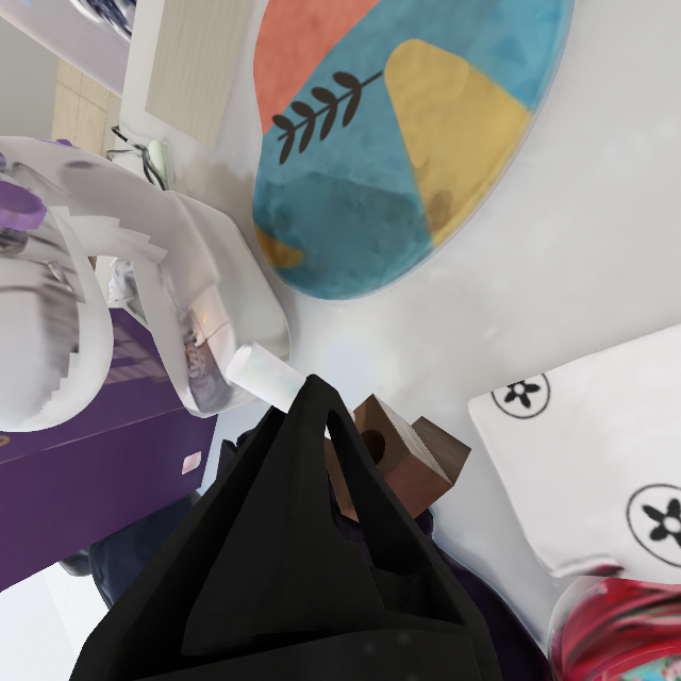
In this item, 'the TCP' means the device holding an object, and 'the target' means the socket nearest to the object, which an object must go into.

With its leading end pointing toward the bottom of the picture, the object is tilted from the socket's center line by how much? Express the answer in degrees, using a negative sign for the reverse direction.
-2
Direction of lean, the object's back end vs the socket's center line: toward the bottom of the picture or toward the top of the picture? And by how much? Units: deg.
2 deg down
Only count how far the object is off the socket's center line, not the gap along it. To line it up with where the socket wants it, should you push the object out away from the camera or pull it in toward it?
Push out
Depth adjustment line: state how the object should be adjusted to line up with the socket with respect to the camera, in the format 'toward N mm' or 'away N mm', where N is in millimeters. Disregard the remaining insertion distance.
away 5.7 mm
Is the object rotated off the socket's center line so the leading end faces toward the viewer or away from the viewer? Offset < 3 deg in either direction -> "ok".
ok
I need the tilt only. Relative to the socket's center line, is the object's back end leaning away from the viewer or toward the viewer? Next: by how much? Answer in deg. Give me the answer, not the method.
1 deg toward
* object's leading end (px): [341, 424]
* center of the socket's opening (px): [367, 449]
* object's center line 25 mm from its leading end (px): [297, 395]
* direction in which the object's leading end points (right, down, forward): [0.64, 0.56, 0.53]
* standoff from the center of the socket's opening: 25.3 mm
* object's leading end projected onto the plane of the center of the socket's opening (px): [378, 450]
